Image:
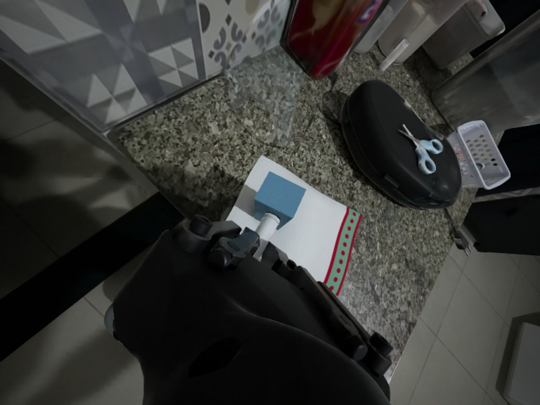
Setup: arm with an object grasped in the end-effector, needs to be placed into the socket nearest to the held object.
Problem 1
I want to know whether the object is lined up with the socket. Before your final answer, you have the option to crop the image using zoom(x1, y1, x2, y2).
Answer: zoom(210, 180, 310, 280)
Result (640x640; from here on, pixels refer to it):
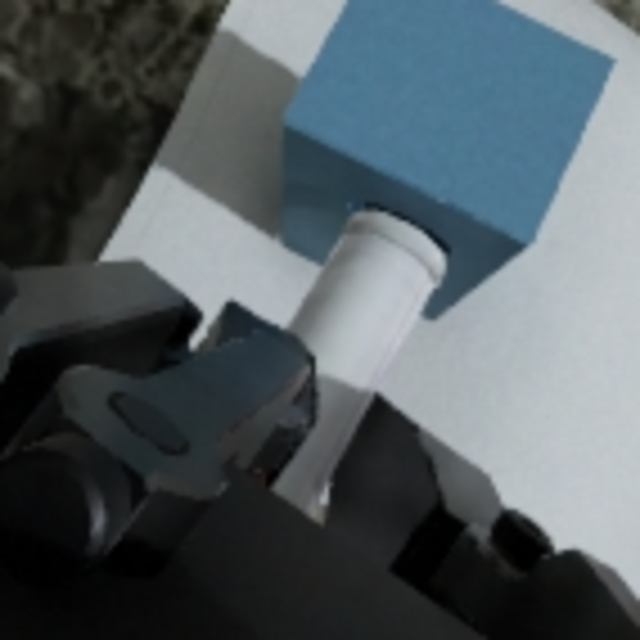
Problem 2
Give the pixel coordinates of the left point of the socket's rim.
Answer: [348, 203]
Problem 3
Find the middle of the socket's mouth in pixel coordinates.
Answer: [399, 229]
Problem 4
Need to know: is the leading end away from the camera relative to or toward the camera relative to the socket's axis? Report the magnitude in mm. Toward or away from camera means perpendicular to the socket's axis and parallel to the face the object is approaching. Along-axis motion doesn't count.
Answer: Can't tell exactly from this view: probably between 7.0 mm toward and 8.0 mm away. I'd look again from closer, or from another side.
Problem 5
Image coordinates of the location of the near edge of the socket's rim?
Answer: [405, 216]
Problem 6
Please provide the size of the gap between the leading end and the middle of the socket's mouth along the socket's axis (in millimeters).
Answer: 2.9 mm
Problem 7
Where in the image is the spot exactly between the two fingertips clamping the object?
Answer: [314, 372]
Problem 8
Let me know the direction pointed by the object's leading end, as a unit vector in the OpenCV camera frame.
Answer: [0.46, -0.76, 0.45]
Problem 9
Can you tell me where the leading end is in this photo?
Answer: [398, 241]
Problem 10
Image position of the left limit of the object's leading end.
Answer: [350, 214]
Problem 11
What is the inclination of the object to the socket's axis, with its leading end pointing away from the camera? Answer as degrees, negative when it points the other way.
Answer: +10
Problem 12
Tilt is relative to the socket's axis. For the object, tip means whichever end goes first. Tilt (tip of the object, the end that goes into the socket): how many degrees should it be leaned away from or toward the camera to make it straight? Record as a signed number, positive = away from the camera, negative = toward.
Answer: -10°
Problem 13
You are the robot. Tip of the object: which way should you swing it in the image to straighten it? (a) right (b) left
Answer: b
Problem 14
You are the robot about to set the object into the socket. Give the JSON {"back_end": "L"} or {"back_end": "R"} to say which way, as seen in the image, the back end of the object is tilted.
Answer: {"back_end": "L"}
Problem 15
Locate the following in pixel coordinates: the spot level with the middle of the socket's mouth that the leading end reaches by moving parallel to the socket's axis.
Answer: [406, 226]
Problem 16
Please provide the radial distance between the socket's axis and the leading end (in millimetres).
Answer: 4.2 mm
